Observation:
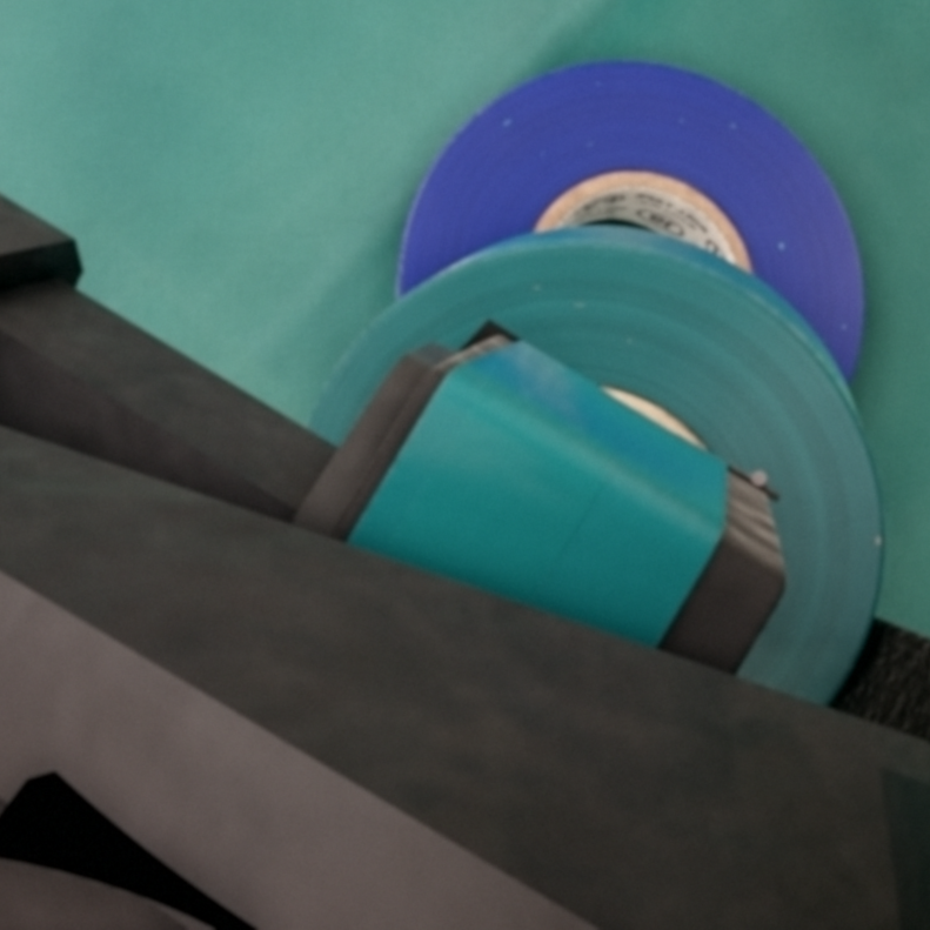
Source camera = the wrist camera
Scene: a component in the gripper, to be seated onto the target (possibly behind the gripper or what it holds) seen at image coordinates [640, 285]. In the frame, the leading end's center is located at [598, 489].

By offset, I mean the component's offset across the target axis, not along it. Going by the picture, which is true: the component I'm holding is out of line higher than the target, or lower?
lower
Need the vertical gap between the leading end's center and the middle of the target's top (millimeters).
21.7 mm
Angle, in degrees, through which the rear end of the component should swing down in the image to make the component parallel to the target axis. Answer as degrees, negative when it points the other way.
-21
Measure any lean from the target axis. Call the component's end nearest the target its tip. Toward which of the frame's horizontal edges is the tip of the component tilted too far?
Toward the top edge
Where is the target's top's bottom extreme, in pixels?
[642, 529]
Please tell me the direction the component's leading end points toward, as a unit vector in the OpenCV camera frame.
[0.12, -0.19, 0.97]
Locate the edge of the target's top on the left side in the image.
[396, 275]
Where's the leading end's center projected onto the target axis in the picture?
[675, 252]
